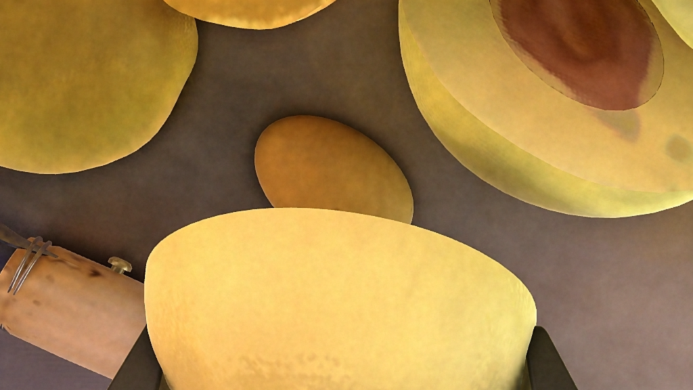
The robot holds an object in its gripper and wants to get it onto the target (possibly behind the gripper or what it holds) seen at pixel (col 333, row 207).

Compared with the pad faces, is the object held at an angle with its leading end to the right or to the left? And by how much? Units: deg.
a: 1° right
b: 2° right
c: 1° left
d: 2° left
b
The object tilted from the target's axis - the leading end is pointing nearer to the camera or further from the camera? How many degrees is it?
Nearer, 29°
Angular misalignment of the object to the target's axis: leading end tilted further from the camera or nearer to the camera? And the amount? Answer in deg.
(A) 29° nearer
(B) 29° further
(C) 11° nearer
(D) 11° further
A
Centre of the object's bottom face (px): (346, 304)
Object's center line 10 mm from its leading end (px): (343, 358)
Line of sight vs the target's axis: 28°
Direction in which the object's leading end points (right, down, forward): [0.05, -0.83, 0.56]
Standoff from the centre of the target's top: 36 mm
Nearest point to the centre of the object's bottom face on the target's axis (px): (318, 301)
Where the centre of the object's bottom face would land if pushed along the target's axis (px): (355, 209)
